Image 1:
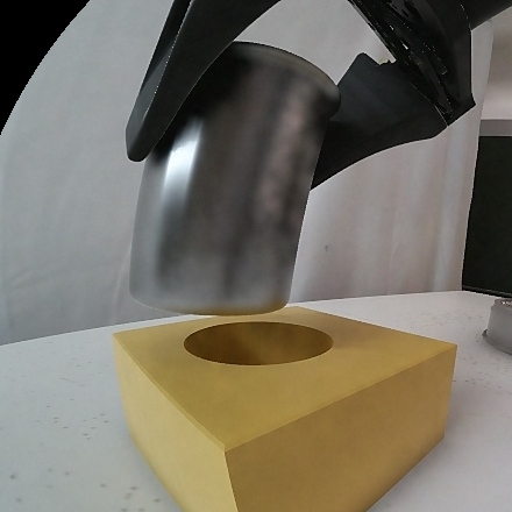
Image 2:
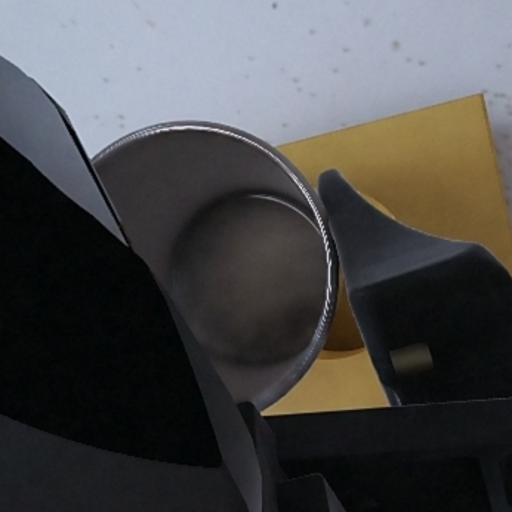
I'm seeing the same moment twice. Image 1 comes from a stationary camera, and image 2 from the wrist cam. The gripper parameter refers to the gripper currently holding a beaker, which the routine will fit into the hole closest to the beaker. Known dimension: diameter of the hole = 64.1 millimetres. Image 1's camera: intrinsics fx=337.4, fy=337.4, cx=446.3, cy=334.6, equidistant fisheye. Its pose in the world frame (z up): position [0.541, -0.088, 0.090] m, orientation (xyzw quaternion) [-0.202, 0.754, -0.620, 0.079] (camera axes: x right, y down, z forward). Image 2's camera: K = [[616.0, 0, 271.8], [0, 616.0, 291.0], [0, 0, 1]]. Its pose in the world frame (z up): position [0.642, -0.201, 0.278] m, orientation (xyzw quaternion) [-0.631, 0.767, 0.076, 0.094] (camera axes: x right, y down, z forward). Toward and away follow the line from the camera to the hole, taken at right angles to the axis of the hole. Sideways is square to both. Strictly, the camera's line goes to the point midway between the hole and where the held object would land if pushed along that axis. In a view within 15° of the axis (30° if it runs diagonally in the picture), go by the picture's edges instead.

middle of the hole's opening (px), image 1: (258, 338)
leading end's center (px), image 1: (208, 300)
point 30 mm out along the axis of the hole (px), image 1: (260, 265)
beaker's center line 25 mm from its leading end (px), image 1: (216, 230)
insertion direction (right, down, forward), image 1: [-0.13, 0.97, 0.22]
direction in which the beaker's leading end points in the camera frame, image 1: [-0.19, 0.97, 0.18]
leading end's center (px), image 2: (254, 277)
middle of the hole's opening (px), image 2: (325, 272)
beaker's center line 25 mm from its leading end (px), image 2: (238, 277)
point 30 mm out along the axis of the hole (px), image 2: (310, 269)
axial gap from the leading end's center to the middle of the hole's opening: 17.5 mm
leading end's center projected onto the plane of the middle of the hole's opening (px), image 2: (266, 278)
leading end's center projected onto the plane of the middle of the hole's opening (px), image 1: (209, 346)
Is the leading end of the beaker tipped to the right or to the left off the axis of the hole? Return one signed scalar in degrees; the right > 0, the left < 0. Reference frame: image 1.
-4
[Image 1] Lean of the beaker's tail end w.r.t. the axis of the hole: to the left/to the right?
right
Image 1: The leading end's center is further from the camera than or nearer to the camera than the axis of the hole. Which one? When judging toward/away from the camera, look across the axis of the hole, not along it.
nearer
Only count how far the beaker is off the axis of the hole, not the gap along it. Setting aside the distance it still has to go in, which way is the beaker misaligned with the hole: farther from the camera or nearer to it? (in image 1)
Nearer
